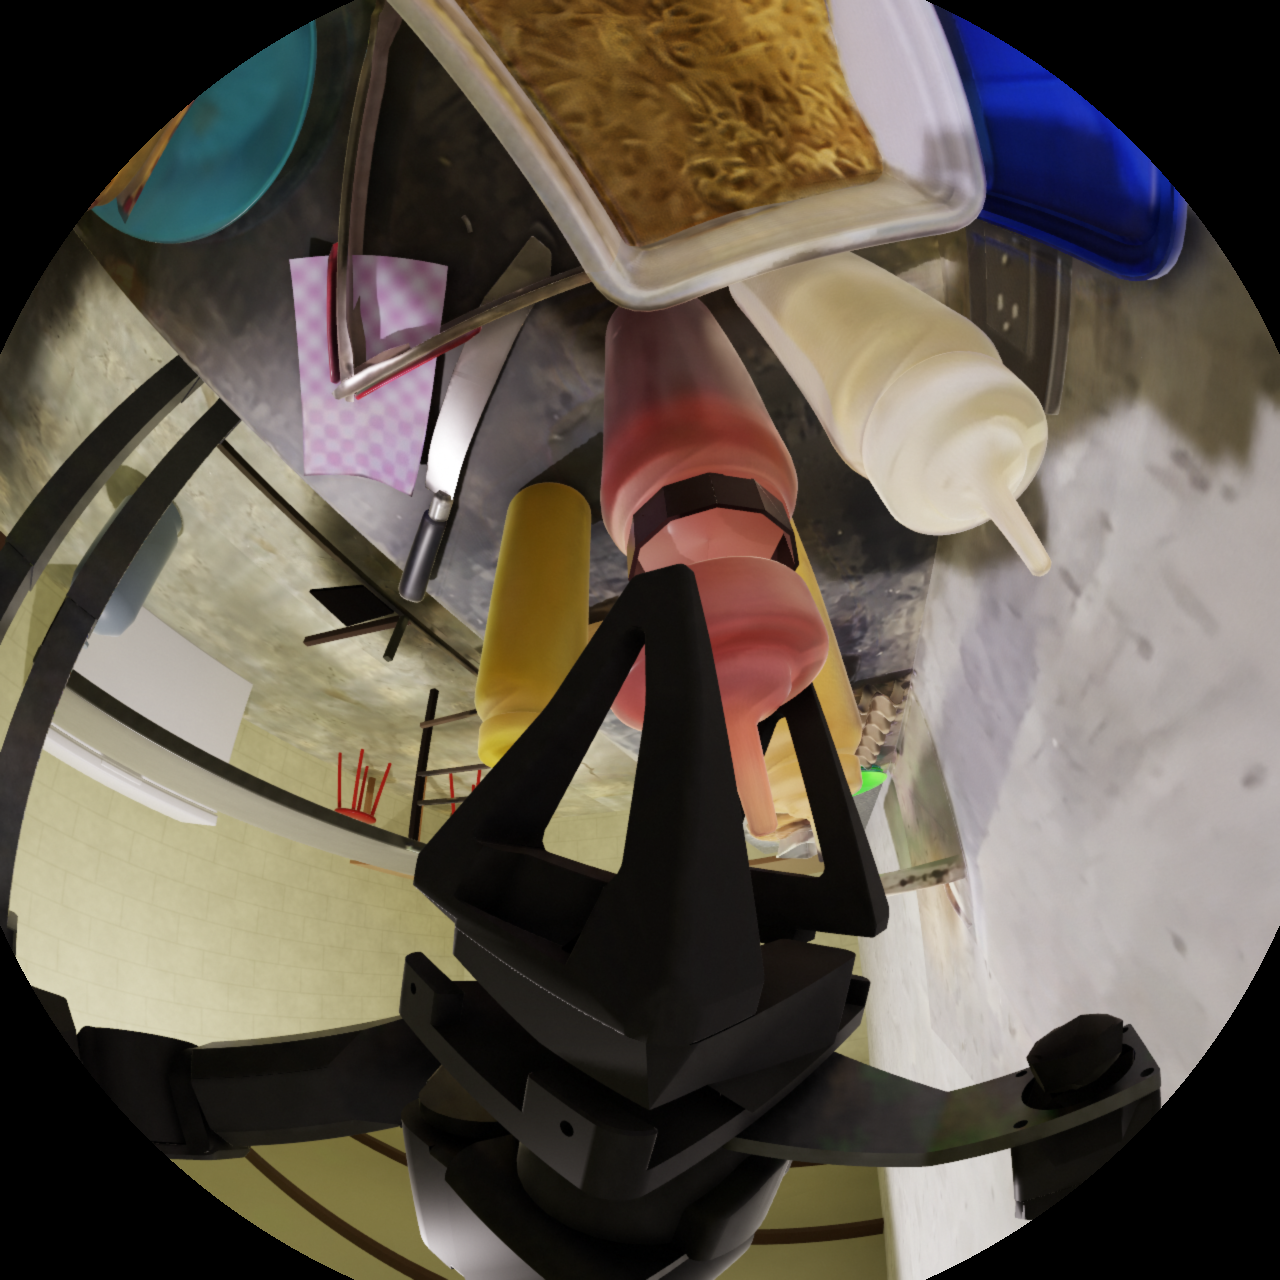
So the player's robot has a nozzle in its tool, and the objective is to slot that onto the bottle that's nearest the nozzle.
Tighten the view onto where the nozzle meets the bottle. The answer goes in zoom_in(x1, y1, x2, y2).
zoom_in(460, 320, 1030, 890)
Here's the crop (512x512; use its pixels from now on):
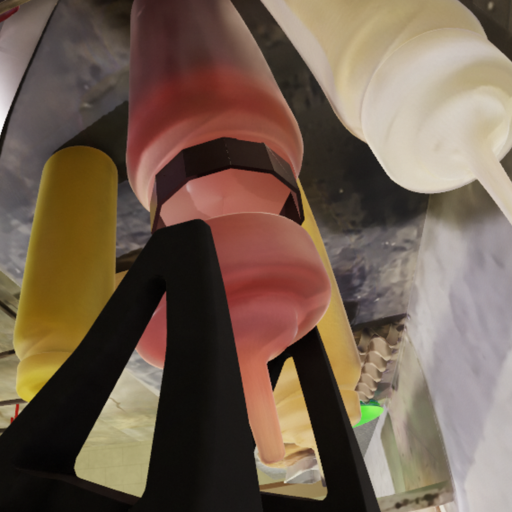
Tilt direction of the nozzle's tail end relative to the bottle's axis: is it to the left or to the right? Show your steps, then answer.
Leading end at (220, 279)
50 mm back along its center line: (268, 446)
If it were straight, that would be at (244, 452)
The difference has a component of 25.1 px to the right
At about 4.27 px/mm, that's 25.1 / 4.27 = 5.9 mm
Its tail end leans asin(5.9 / 50) = 7° that way, so its leading end points to the left
So: right
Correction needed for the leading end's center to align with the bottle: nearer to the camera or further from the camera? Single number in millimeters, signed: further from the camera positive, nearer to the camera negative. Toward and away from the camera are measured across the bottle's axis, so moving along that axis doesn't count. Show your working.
Leading end at (220, 279), bottle at (230, 225)
Gap along the axis ≈ 21.4 mm
Pushed straight on, it lands at (212, 224)
Its miss has a component of 3.8 px nearer to the camera
Scale that way ≈ 2.09 px/mm
Offset = 3.8 / 2.09 = 1.8 mm
So: 1.8
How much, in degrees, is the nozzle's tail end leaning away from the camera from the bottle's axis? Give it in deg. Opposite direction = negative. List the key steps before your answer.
Leading end at (220, 279)
50 mm back along its center line: (268, 446)
If it were straight, that would be at (244, 452)
The difference has a component of 1.0 px nearer to the camera
At about 0.87 px/mm, that's 1.0 / 0.87 = 1.1 mm
Its tail end leans asin(1.1 / 50) = 1° that way, so its leading end points further from the camera
So: -1
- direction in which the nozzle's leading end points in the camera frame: [-0.15, -0.78, 0.60]
